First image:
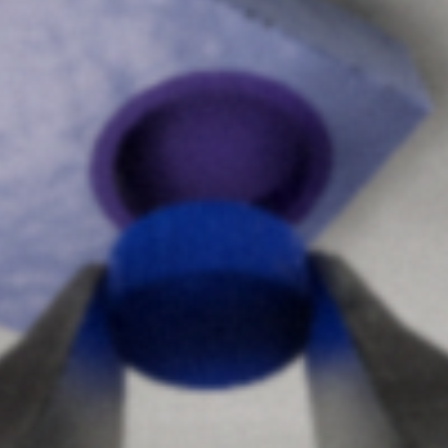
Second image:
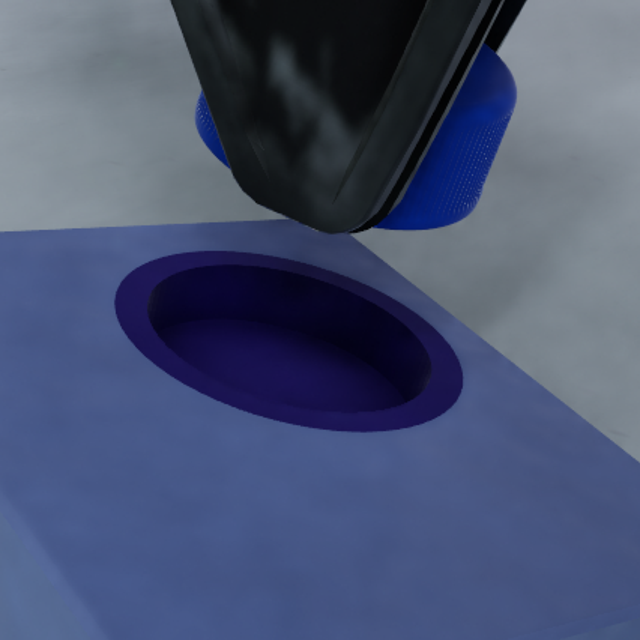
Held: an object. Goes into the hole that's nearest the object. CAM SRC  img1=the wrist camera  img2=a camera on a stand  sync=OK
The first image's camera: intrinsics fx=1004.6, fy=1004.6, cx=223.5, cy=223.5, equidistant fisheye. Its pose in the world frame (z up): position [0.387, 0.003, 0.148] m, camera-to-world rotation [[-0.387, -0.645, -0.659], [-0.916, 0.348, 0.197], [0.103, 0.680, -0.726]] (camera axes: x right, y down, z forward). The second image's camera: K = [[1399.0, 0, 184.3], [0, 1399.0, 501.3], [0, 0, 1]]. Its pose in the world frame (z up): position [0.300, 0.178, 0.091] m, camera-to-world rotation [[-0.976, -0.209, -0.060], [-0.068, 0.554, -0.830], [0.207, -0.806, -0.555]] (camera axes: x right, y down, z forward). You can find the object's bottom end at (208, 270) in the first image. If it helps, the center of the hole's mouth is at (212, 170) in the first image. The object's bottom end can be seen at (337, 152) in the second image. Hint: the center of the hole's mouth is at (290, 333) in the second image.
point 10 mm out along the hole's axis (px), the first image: (218, 211)
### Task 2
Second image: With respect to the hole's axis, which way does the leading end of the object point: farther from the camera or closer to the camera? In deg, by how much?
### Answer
5 degrees farther
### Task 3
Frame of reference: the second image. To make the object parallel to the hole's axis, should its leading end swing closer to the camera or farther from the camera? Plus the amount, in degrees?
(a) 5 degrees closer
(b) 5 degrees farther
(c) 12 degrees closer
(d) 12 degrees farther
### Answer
a
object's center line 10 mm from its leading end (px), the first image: (210, 323)
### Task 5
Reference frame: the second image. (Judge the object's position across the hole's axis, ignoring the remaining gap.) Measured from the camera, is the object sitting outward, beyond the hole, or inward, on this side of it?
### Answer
Inward
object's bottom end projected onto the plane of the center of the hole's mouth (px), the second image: (283, 342)
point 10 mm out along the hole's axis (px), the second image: (313, 253)
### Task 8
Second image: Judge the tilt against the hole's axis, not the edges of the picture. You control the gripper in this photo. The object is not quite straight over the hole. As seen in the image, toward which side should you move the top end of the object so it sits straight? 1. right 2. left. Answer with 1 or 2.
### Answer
2
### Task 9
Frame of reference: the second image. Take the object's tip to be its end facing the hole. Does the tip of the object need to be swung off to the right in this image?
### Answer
Yes.
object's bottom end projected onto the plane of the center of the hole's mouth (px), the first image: (196, 173)
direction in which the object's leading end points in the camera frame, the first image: [-0.04, -0.73, 0.68]
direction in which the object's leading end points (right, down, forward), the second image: [-0.24, 0.74, 0.62]
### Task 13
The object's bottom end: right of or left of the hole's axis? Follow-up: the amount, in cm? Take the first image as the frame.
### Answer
0.27 cm left
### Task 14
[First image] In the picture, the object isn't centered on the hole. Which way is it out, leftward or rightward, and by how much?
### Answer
Leftward, 2.7 mm
